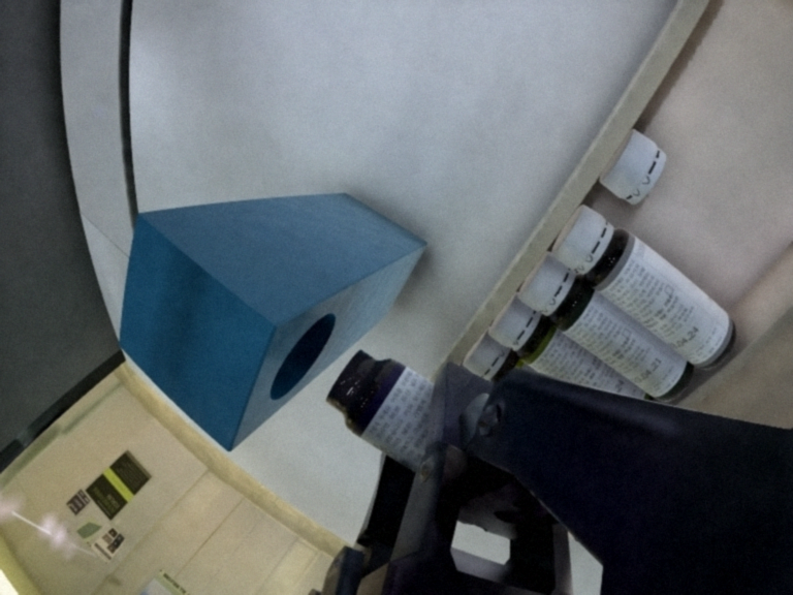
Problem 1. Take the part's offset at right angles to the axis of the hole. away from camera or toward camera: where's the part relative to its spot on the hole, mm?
away from camera, 10.0 mm
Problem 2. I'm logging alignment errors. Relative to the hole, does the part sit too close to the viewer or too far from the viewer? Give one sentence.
It sits too far from the viewer.
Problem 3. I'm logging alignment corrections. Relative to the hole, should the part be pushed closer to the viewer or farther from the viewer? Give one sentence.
It should be pushed closer to the viewer.
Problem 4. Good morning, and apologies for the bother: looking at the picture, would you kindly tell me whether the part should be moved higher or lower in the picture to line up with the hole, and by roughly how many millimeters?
Lower, by 2.3 mm
